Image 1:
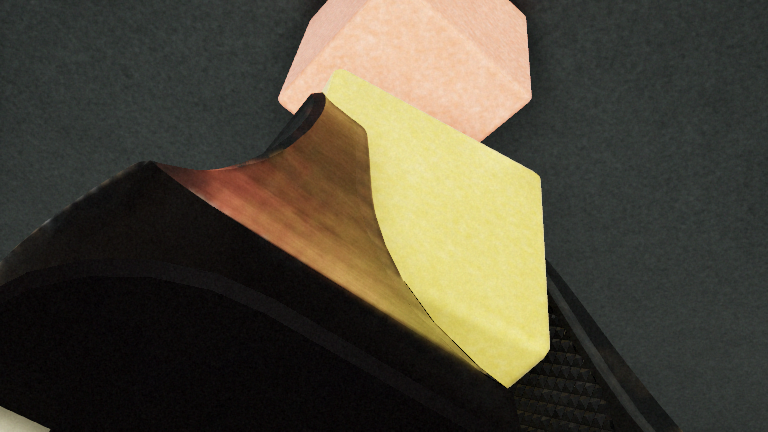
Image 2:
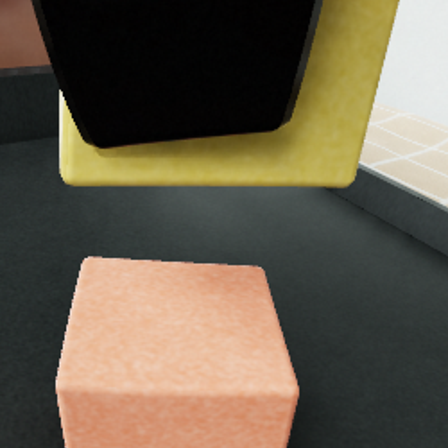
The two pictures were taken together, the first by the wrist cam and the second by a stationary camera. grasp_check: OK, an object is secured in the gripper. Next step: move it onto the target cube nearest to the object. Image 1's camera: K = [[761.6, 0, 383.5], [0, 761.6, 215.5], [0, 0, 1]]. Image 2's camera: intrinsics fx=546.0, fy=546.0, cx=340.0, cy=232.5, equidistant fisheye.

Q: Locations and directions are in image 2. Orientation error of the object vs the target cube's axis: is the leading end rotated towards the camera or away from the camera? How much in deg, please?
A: 0 deg

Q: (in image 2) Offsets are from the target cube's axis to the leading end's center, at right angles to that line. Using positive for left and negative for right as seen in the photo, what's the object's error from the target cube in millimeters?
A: +0.6 mm

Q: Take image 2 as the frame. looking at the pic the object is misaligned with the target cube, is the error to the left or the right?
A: to the left

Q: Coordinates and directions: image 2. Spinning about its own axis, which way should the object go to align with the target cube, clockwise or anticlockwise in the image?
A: It should go clockwise.

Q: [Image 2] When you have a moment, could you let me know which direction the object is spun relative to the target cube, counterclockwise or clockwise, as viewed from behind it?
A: Counterclockwise

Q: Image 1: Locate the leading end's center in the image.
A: (387, 196)

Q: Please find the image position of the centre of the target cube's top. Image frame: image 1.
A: (401, 102)

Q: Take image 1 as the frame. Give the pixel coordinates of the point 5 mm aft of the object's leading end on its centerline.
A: (383, 217)

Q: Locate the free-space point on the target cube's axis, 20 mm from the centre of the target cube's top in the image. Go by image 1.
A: (389, 164)

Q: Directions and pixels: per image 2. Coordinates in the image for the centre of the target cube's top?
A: (175, 313)

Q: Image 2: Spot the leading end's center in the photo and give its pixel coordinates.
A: (186, 138)

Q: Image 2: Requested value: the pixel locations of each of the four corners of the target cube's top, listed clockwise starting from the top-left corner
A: (83, 252), (264, 262), (302, 389), (53, 385)

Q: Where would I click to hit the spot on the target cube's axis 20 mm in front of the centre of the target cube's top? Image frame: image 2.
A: (184, 200)

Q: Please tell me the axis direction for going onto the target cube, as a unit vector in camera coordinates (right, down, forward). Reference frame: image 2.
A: [-0.21, 0.88, 0.43]

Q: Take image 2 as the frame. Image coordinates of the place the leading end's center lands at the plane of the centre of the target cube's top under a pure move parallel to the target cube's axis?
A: (171, 312)

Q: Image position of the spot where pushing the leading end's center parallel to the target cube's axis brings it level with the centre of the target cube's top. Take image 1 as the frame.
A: (404, 101)

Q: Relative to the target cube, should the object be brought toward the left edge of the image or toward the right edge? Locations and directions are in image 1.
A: It should be brought toward the left edge.

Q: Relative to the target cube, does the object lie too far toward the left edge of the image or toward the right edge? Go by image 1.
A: It lies too far toward the right edge.

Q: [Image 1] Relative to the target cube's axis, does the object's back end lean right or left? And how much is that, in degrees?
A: 0 deg
